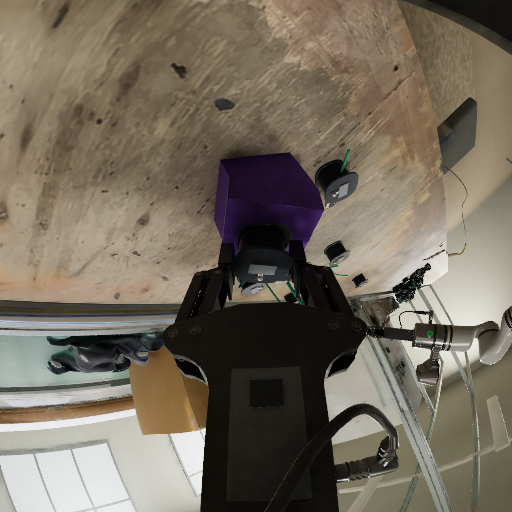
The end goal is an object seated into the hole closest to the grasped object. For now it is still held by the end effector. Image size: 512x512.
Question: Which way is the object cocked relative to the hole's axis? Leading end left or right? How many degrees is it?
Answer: 0°
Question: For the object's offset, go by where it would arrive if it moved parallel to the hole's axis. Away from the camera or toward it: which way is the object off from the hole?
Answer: toward
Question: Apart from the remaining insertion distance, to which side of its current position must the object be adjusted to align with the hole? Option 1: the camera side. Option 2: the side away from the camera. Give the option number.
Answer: 2
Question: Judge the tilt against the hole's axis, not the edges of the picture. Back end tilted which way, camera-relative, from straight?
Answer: Toward the camera.
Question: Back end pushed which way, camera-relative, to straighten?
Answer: Away from the camera.
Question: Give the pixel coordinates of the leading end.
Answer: (261, 241)
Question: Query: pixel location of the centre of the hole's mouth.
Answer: (265, 240)
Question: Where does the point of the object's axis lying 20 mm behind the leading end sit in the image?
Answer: (262, 265)
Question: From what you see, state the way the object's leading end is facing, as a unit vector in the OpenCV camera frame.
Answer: [-0.01, -0.78, 0.63]
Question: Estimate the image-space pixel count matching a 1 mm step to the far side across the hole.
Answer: 0.9
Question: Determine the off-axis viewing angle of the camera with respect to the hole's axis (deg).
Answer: 51°
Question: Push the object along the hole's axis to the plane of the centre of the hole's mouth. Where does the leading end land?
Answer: (261, 238)
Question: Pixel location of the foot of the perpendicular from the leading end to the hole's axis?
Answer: (266, 242)
